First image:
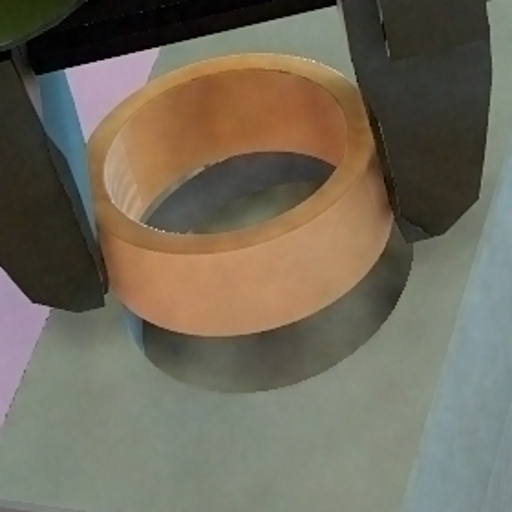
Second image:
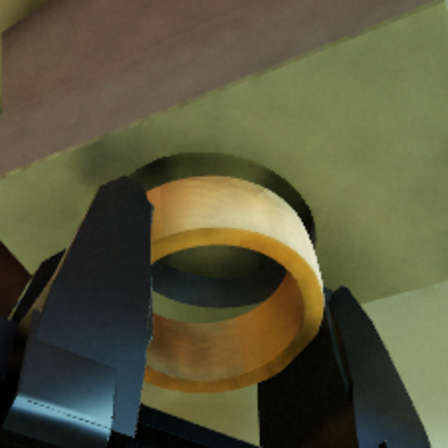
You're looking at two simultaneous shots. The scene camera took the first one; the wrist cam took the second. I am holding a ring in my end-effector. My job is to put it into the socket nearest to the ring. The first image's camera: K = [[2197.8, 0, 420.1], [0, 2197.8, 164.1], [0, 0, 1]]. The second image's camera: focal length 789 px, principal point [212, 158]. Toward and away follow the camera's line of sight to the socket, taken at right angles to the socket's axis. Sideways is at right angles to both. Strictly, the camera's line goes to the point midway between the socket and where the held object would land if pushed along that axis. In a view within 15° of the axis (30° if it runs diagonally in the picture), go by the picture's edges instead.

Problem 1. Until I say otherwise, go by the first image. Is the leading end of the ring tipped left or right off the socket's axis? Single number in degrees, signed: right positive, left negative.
-8

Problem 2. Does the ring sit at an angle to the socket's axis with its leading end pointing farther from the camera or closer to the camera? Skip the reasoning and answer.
Closer

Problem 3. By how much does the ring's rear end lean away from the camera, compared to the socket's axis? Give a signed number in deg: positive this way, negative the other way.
+8

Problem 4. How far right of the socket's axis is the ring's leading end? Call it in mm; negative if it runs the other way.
0

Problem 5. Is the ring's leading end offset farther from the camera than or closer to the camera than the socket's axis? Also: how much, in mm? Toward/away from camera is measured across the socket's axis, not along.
0 mm

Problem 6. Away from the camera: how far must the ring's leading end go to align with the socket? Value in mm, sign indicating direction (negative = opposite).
0
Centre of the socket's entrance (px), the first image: [266, 263]
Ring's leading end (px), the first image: [248, 230]
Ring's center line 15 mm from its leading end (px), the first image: [225, 147]
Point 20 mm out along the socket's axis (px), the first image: [224, 175]
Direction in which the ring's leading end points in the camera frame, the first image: [0.15, 0.74, 0.65]
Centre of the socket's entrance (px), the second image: [210, 236]
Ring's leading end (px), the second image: [205, 261]
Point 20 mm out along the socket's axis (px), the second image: [198, 313]
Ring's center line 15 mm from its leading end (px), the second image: [211, 317]
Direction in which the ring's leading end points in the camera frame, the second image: [-0.08, -0.55, 0.83]
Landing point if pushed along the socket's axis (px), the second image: [209, 234]
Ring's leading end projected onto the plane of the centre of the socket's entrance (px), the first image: [263, 262]
